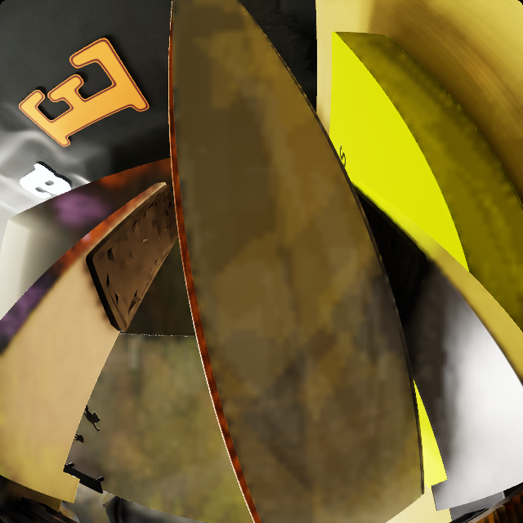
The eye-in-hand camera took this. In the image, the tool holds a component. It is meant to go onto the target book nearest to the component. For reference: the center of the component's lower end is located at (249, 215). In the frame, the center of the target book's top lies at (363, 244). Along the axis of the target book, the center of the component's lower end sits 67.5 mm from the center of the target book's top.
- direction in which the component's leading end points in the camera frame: [0.94, -0.16, 0.30]

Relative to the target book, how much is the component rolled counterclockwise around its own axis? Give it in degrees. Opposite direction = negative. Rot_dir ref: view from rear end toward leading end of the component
-7
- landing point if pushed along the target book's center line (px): (365, 205)

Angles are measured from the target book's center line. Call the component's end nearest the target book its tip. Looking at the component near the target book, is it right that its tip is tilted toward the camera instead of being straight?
No

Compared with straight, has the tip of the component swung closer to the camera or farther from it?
farther
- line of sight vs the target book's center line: 74°

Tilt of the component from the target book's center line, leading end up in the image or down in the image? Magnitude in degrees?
2° up

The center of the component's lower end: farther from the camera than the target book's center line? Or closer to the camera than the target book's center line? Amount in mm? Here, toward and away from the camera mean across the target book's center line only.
Hard to tell from this view: probably between 16.0 mm closer and 6.0 mm closer. A closer look or another angle would help.

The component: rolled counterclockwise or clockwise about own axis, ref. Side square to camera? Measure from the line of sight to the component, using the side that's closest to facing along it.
counterclockwise
